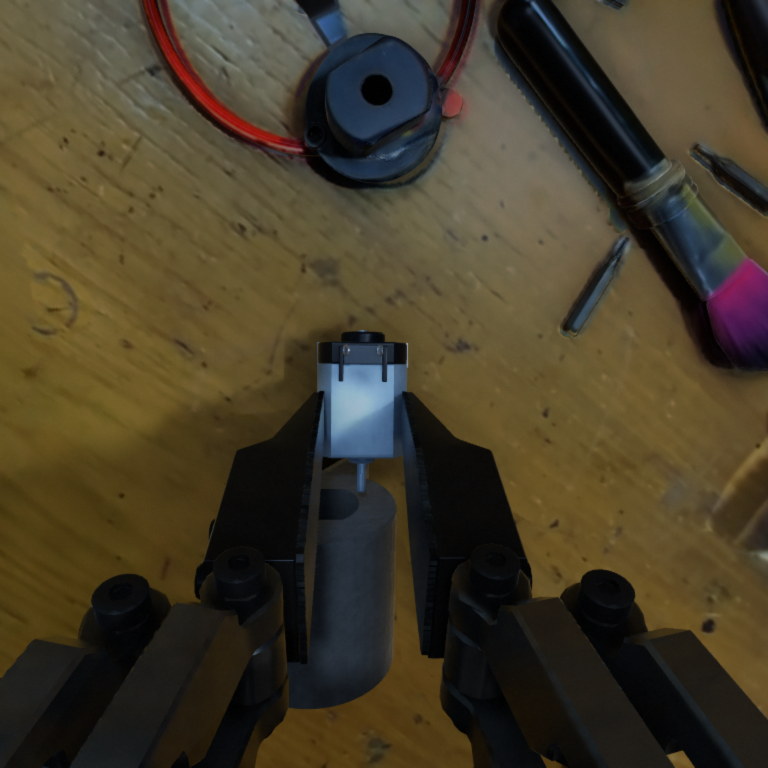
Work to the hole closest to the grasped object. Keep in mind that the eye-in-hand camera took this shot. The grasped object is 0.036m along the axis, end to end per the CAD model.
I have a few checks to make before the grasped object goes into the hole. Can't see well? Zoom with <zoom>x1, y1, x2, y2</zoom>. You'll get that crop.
<zoom>230, 290, 530, 590</zoom>
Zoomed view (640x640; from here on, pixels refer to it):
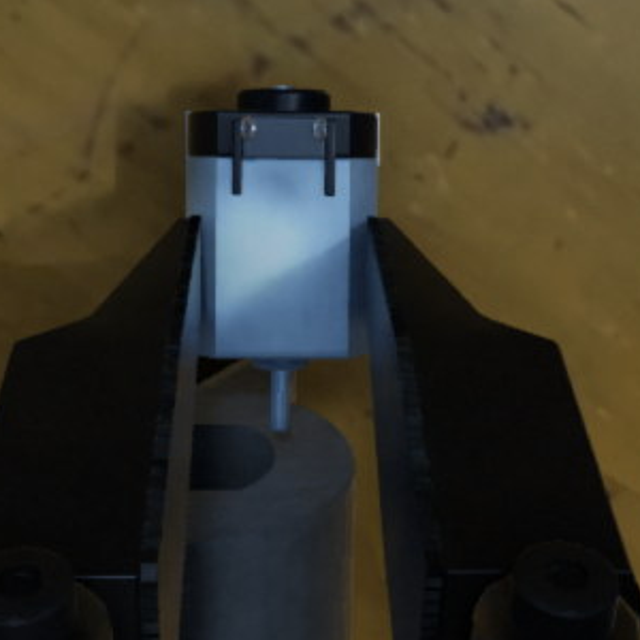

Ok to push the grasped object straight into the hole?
Not yet. Tilt the grasped object's back end 14 deg toward the camera, pivoting on its leading end. Shift the grasped object 10.9 mm left. Then slide it straight in.

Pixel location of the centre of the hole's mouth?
(177, 455)

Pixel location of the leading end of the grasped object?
(280, 430)

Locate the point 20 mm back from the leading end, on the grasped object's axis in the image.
(281, 241)

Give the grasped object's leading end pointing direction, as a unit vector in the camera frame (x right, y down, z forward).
[-0.01, 1.00, 0.03]

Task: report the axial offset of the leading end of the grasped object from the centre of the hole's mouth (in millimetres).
3.0

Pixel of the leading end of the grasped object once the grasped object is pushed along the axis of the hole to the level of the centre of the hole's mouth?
(279, 456)

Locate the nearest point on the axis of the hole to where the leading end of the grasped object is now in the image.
(176, 429)
